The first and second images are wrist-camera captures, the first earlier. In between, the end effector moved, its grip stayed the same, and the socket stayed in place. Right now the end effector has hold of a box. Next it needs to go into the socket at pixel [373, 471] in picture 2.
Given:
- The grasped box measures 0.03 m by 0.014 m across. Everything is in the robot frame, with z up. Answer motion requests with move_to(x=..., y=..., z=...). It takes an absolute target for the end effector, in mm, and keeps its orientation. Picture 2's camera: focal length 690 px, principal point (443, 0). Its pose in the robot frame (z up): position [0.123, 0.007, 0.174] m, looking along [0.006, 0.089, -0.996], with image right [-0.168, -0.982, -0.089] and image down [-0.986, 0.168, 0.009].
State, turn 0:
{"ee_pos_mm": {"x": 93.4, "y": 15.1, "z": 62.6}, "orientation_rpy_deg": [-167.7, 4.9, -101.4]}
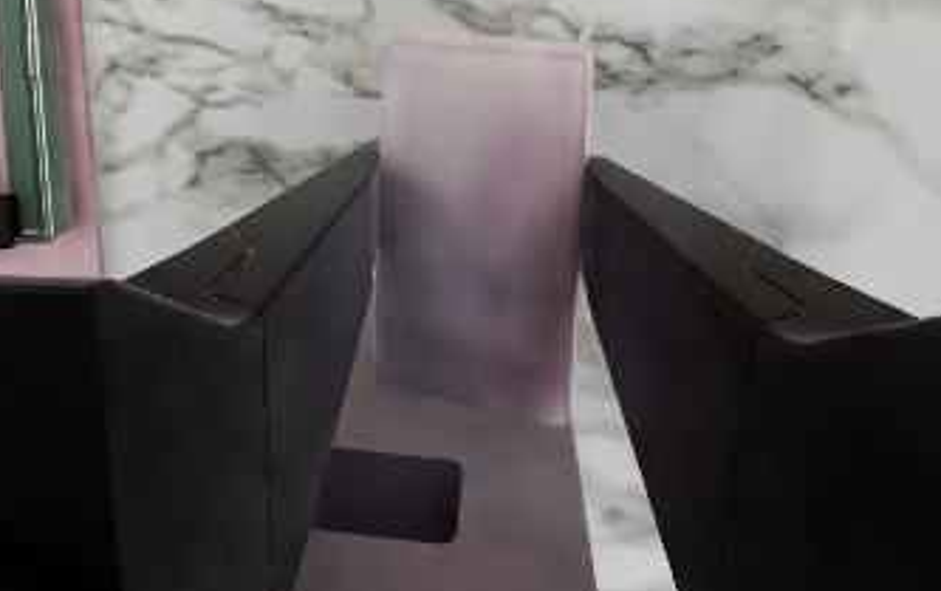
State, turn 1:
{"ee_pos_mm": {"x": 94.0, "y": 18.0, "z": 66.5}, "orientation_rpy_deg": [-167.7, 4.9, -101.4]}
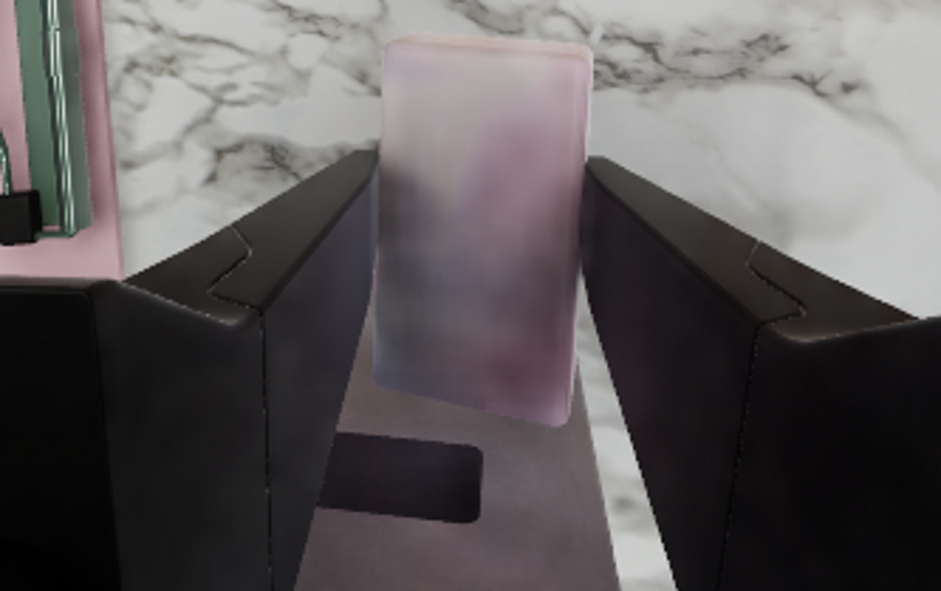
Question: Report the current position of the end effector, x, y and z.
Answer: {"x": 94.0, "y": 18.0, "z": 66.5}

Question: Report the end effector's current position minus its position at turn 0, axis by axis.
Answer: {"x": 0.6, "y": 2.9, "z": 3.9}

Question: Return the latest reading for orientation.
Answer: [-167.7, 4.9, -101.4]

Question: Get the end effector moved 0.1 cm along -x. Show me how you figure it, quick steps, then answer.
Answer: Now at {"x": 94.0, "y": 18.0, "z": 66.5}
Move by {"x": -1.0, "y": 0.0, "z": 0.0}
x: 94.0 - 1.0 = 93.0
y: 18.0 + 0.0 = 18.0
z: 66.5 + 0.0 = 66.5
Answer: move_to(x=93.0, y=18.0, z=66.5)
